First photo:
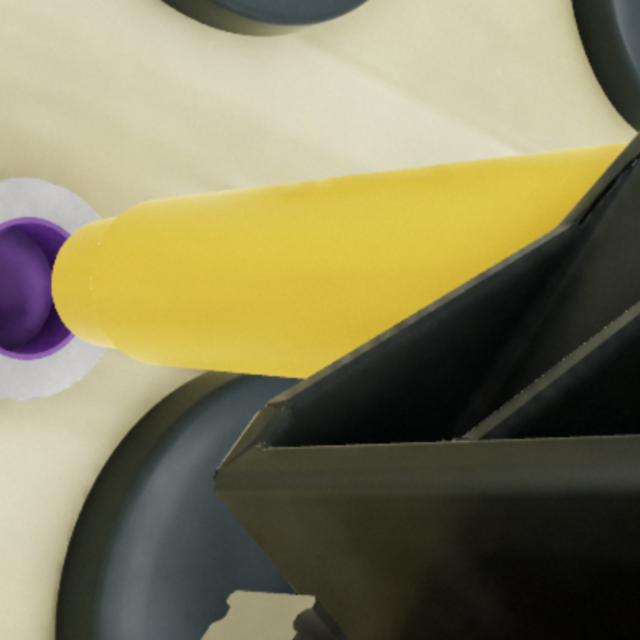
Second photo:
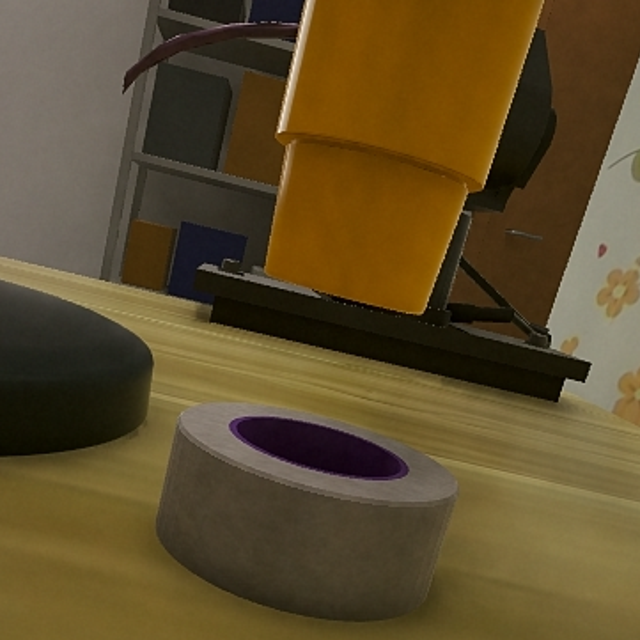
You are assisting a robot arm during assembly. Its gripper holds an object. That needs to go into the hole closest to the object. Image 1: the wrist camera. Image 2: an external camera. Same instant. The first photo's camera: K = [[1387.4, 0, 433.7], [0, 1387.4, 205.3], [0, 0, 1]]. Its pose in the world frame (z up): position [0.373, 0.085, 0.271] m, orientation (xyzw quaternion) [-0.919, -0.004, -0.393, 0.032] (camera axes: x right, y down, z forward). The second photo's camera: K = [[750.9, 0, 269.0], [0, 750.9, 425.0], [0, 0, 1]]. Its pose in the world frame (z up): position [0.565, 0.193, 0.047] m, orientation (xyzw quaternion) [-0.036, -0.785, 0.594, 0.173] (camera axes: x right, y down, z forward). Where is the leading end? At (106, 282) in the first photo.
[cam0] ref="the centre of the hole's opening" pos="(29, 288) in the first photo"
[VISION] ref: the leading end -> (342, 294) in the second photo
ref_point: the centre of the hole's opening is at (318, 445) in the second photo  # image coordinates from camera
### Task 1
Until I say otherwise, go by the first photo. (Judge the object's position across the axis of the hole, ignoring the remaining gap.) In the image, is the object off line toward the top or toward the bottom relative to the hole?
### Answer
Toward the top
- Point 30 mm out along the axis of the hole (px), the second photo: (368, 255)
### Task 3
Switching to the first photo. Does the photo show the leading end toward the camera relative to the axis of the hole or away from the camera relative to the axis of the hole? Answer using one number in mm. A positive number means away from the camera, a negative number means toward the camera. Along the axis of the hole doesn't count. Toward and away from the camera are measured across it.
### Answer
2.7
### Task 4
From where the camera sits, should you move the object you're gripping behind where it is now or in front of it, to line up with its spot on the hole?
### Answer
In front
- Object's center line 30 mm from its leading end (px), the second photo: (400, 82)
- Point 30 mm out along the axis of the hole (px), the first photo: (113, 285)
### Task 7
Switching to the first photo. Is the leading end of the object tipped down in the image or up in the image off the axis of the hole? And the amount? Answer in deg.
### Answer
0°
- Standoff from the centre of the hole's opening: 23.6 mm
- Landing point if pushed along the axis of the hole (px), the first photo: (41, 284)
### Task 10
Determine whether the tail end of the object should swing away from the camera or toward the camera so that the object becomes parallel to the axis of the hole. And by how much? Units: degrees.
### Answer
Away, 1°
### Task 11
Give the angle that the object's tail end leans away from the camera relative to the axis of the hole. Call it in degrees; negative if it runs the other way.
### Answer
-1
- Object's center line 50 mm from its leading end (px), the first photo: (270, 280)
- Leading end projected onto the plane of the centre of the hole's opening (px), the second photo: (304, 444)
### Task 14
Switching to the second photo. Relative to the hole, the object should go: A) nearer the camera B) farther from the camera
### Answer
B
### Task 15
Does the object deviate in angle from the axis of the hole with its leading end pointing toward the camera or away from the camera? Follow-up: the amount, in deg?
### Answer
Toward, 1°
